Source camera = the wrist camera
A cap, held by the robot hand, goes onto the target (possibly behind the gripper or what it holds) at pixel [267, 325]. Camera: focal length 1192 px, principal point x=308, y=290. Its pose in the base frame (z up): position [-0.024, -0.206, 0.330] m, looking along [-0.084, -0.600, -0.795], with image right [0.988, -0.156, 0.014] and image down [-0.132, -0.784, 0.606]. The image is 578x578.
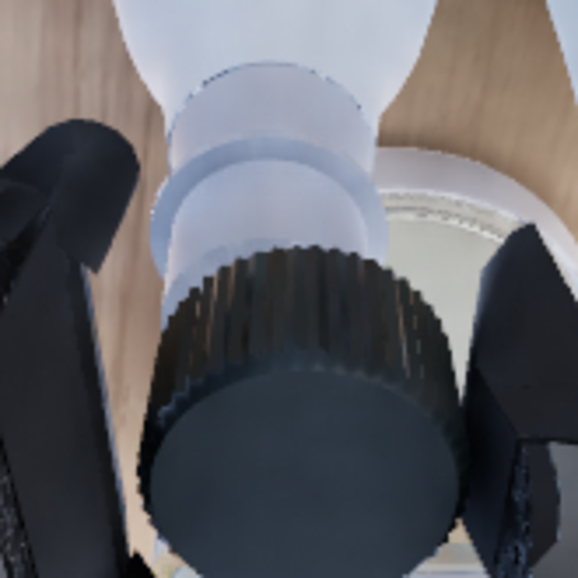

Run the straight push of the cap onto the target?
Not yet. Tilt the cap's back end 5.6 degrees away from the camera, pivoting on its leading end. Shift the cap 4.2 mm left and 8.0 mm away from the camera. Then guide it straight on.
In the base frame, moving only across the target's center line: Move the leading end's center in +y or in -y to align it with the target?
-y
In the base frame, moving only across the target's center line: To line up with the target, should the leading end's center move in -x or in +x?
-x
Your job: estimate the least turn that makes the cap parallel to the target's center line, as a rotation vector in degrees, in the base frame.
[6, 0, 0]
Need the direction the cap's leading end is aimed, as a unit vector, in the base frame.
[0.00, -0.10, -1.00]
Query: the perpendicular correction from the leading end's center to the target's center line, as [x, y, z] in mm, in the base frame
[-5.5, -7.2, 0.0]
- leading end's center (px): x=304, y=372
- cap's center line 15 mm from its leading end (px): x=304, y=464
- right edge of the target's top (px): x=374, y=325
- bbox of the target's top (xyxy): [160, 237, 373, 404]
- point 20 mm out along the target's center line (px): x=265, y=441
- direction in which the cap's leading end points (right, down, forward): [0.00, -0.53, 0.85]
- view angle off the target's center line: 39.0 degrees
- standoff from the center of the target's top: 17.8 mm
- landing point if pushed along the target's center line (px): x=302, y=273
